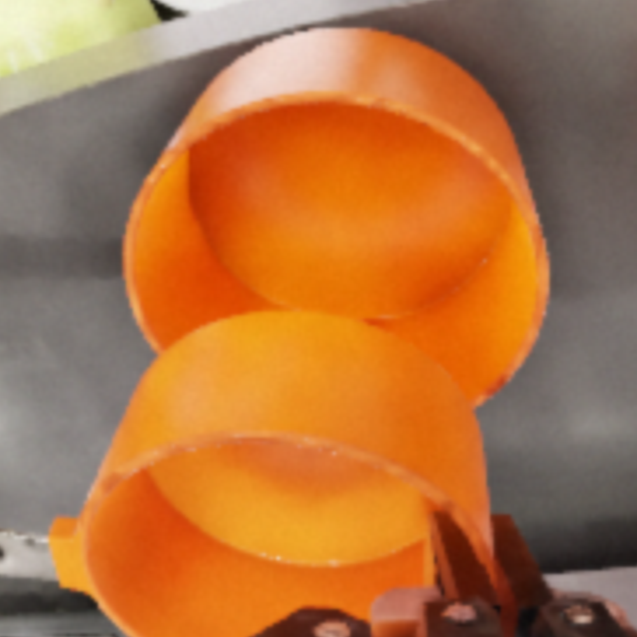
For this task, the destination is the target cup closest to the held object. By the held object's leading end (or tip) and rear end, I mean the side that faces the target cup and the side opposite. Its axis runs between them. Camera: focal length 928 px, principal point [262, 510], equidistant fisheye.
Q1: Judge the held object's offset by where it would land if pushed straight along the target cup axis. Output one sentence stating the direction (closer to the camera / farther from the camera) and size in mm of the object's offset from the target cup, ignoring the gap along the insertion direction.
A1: The object is 19.2 mm farther from the camera.

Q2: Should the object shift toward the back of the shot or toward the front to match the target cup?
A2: Toward the front
